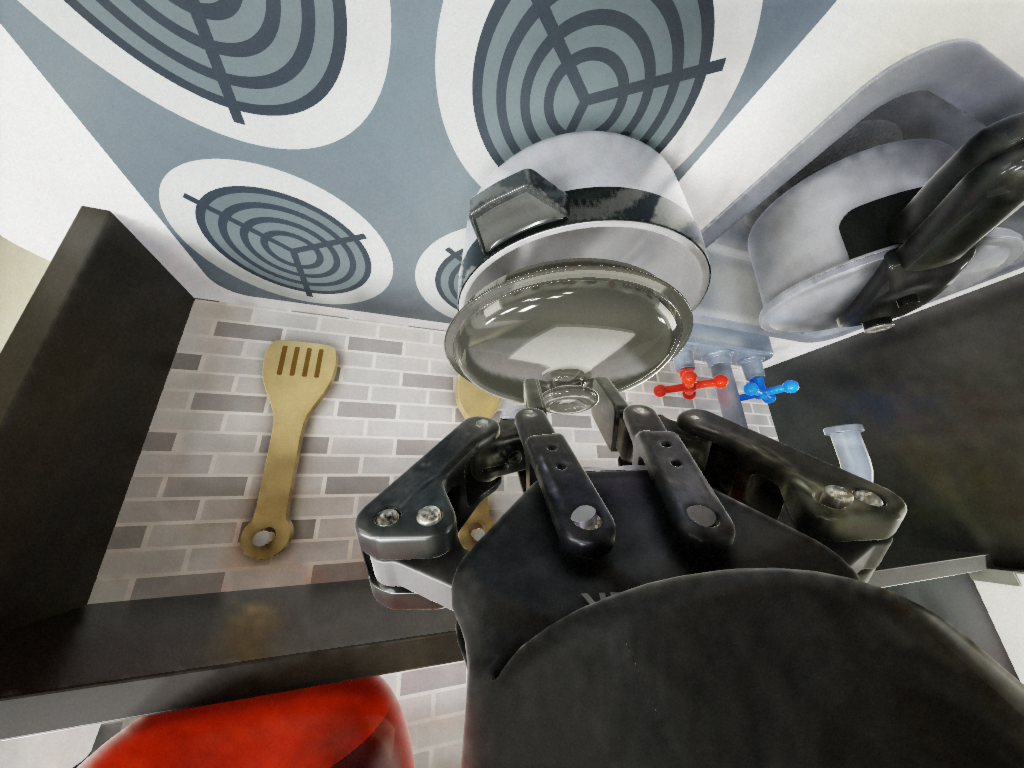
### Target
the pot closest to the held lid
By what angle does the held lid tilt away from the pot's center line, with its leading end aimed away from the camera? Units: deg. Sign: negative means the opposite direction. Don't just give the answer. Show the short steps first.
Leading end at (561, 337)
30 mm back along its center line: (566, 388)
If it were straight, that would be at (566, 390)
The difference has a component of 1.7 px towards the camera
At about 0.63 px/mm, that's 1.7 / 0.63 = 2.7 mm
Its rear end leans asin(2.7 / 30) = 5° that way, so its leading end points away from the camera
So: +5
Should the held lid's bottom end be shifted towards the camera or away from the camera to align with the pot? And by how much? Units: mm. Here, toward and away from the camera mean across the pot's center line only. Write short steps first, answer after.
Leading end at (561, 337), pot at (576, 314)
Gap along the axis ≈ 10.0 mm
Pushed straight in, it lands at (560, 321)
Its miss has a component of 4.4 px away from the camera
Scale that way ≈ 0.95 px/mm
Offset = 4.4 / 0.95 = 4.6 mm
So: 4.6 mm towards
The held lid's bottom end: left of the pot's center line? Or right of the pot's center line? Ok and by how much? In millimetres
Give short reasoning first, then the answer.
Leading end at (561, 337), pot at (576, 314)
Gap along the axis ≈ 10.0 mm
Pushed straight in, it lands at (560, 321)
Its miss has a component of 17.1 px left
Scale that way ≈ 1.89 px/mm
Offset = 17.1 / 1.89 = 9.0 mm
So: 9.0 mm left
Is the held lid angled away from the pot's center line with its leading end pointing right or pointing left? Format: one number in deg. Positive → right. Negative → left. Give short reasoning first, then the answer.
Leading end at (561, 337)
30 mm back along its center line: (566, 388)
If it were straight, that would be at (566, 390)
The difference has a component of 1.0 px right
At about 2.02 px/mm, that's 1.0 / 2.02 = 0.5 mm
Its rear end leans asin(0.5 / 30) = 1° that way, so its leading end points left
So: -1
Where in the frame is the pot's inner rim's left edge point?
(469, 328)
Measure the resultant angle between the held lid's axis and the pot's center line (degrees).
5
